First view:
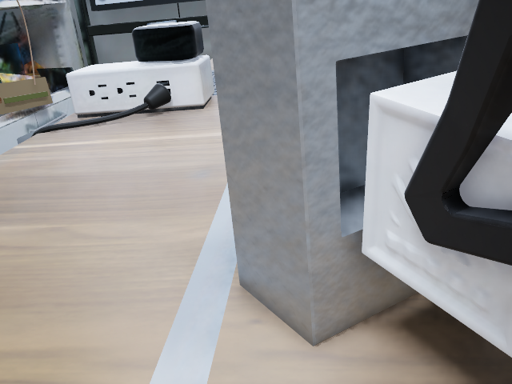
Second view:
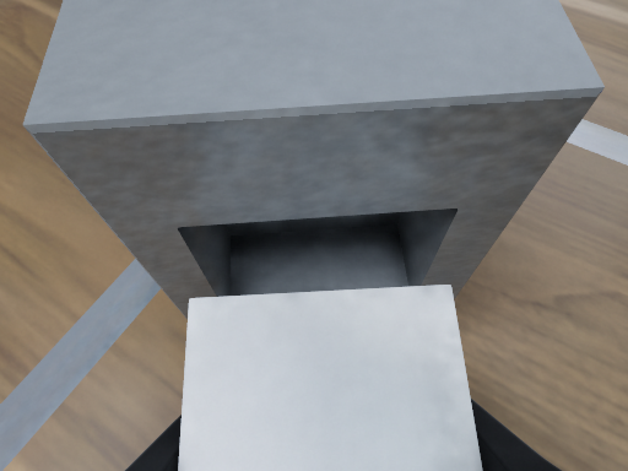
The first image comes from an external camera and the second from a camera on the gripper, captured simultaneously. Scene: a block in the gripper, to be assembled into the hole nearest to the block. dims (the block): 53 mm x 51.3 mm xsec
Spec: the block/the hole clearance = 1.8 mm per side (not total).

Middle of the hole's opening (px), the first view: [406, 134]
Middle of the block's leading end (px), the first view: [429, 155]
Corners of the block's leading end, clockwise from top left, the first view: [368, 92], [498, 58], [474, 203], [360, 252]
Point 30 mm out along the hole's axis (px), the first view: [489, 154]
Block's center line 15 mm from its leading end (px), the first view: [469, 172]
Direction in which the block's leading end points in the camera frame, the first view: [-0.51, -0.38, 0.77]
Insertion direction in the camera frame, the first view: [-0.52, -0.27, 0.81]
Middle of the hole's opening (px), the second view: [319, 273]
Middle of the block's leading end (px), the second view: [321, 316]
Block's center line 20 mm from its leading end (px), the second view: [326, 400]
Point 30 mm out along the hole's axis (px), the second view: [329, 397]
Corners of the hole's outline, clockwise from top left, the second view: [176, 227], [458, 208], [412, 303], [228, 316]
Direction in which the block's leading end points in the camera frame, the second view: [-0.05, -0.92, 0.38]
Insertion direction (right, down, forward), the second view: [-0.07, -0.87, 0.48]
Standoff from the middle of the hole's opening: 9.5 mm
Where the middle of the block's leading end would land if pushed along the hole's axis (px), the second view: [319, 281]
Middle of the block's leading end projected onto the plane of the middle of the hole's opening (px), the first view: [405, 149]
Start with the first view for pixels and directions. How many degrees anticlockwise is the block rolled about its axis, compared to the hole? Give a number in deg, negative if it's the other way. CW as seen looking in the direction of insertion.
+1
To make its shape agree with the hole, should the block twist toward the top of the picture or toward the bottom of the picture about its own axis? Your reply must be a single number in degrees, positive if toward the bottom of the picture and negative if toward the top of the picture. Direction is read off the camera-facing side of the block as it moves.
-1
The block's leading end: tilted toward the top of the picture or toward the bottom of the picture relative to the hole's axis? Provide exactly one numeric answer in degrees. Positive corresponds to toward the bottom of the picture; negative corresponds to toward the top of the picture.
-6
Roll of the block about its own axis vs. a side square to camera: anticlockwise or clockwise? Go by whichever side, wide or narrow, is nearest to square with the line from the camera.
Anticlockwise
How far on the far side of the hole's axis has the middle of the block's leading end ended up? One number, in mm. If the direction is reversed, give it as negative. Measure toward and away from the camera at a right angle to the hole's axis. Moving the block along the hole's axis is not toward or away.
+1.8
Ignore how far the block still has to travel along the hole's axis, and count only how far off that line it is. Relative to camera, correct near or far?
Near
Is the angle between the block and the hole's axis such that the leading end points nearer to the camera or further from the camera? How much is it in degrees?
1° nearer
